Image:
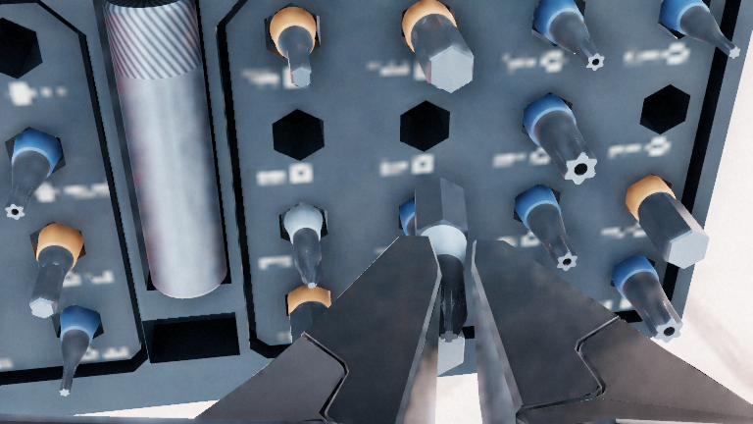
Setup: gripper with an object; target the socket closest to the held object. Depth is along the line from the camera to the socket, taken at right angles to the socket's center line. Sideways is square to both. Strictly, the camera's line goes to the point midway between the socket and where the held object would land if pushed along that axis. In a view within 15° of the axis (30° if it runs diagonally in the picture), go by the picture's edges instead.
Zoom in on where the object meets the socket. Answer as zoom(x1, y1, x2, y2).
zoom(210, 10, 620, 420)
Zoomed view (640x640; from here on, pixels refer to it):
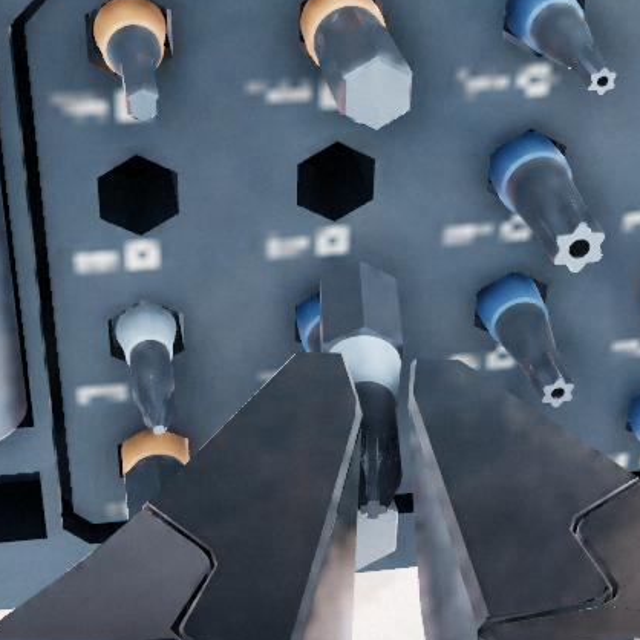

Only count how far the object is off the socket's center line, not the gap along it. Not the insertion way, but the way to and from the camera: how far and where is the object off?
4 mm too far from the camera

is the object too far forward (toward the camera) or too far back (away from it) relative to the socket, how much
too far back, 4 mm

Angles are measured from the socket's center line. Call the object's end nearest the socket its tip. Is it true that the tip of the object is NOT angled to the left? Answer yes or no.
yes

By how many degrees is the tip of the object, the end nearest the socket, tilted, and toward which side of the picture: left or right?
10.0° to the right

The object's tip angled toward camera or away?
toward
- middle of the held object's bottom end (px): (356, 290)
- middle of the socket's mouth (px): (336, 181)
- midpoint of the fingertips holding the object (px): (365, 434)
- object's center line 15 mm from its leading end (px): (365, 409)
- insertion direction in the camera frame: [-0.14, -0.54, 0.83]
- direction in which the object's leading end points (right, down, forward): [0.01, -0.62, 0.78]
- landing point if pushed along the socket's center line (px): (332, 226)
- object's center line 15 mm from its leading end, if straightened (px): (396, 393)
